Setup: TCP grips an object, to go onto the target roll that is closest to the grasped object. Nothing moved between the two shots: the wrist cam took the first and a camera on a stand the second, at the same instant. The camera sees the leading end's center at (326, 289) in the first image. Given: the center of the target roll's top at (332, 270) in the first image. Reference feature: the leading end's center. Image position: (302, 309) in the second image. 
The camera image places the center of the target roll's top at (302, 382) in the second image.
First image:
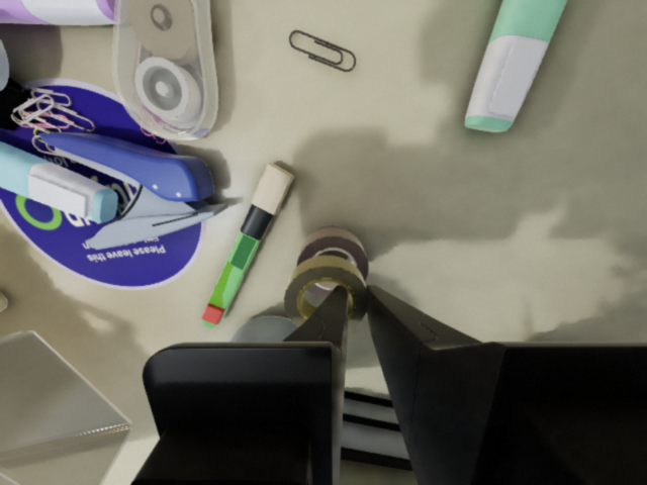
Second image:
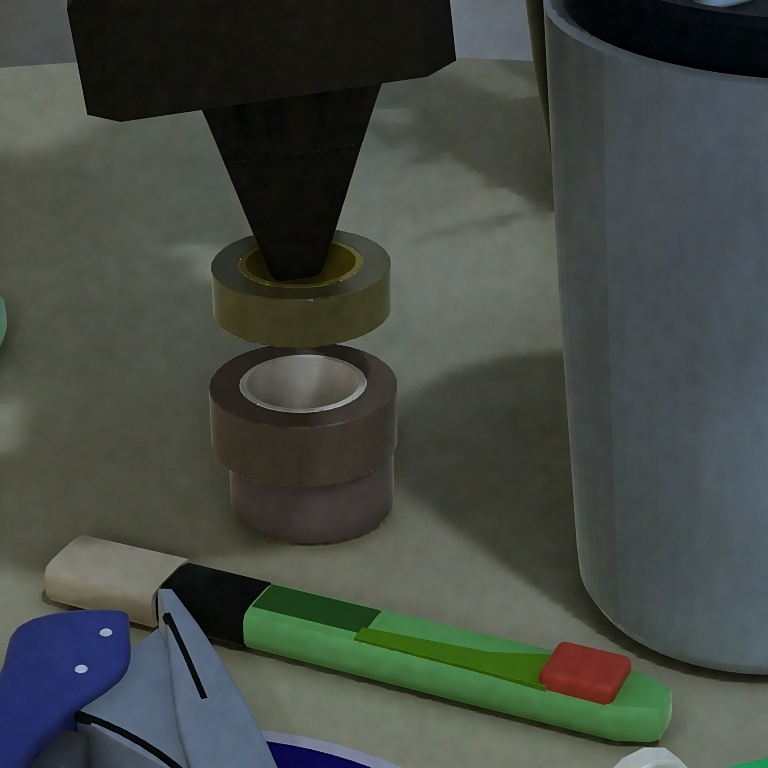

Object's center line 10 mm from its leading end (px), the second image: (301, 266)
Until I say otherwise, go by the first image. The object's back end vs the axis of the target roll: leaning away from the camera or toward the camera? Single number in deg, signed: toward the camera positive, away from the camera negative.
0
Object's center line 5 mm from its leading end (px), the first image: (326, 295)
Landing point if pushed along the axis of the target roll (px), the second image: (304, 390)
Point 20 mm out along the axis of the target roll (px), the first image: (333, 290)
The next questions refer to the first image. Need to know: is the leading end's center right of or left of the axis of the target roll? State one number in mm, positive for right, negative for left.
-4
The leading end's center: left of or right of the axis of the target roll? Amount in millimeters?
Left, 4 mm
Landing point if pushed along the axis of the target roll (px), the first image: (325, 270)
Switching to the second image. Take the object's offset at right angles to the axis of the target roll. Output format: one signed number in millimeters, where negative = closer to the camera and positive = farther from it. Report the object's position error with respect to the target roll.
-4
